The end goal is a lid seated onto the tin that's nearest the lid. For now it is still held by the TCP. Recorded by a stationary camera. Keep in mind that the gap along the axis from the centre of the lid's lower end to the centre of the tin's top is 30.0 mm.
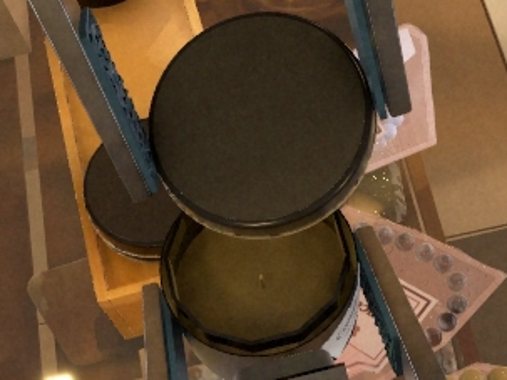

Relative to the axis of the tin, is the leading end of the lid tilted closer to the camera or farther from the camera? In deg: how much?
farther, 12 degrees

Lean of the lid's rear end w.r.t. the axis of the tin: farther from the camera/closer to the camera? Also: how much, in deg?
closer, 12 degrees

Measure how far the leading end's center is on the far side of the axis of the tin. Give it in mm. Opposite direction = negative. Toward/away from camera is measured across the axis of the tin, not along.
+26

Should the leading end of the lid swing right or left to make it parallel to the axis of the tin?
left

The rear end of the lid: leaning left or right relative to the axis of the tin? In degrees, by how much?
left, 5 degrees

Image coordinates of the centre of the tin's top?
[254, 256]

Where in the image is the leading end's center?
[261, 128]

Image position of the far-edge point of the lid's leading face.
[236, 28]

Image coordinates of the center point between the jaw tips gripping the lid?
[264, 139]

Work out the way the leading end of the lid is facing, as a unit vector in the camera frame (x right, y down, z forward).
[0.23, 0.17, 0.96]

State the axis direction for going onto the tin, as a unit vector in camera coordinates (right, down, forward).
[0.18, 0.38, 0.91]

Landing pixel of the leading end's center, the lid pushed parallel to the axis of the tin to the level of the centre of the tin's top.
[271, 177]

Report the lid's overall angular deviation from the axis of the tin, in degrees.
13 degrees
